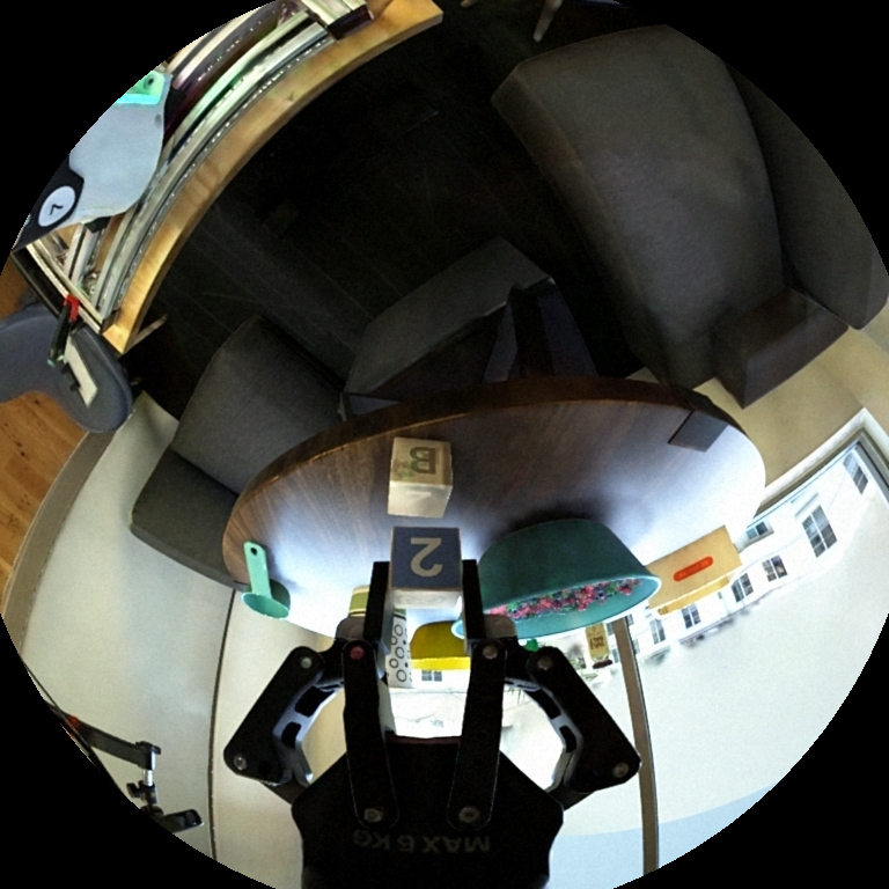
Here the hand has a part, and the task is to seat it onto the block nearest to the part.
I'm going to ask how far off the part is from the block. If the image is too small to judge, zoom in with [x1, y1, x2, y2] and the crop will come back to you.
[330, 450, 540, 660]
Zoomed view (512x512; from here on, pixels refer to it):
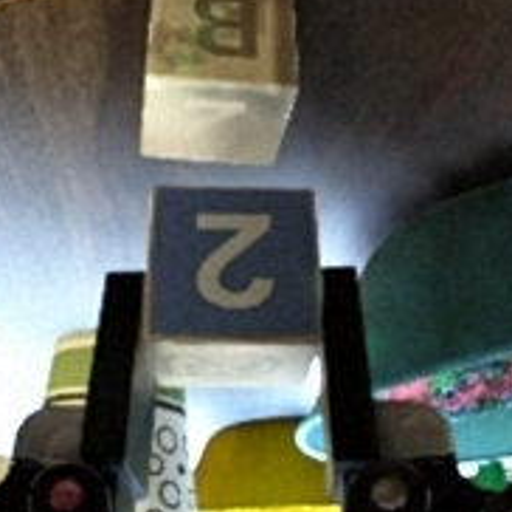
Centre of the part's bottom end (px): [231, 222]
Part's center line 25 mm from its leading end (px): [231, 344]
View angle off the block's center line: 56°
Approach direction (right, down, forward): [-0.04, -0.72, 0.70]
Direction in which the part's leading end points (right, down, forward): [-0.03, -0.72, 0.69]
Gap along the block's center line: 20 mm
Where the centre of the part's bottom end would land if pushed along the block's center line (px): [231, 135]
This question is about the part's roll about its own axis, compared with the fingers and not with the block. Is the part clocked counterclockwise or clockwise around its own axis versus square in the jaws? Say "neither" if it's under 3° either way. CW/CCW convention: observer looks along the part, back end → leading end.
Clockwise
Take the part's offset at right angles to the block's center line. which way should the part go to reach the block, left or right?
left
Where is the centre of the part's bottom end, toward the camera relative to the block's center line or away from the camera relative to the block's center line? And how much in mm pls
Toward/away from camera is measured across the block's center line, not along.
Away, 4 mm
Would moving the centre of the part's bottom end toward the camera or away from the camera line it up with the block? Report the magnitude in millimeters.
Toward, 4 mm
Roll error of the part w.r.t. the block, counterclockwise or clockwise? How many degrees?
Counterclockwise, 5°
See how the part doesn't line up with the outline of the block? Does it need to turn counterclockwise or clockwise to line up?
clockwise
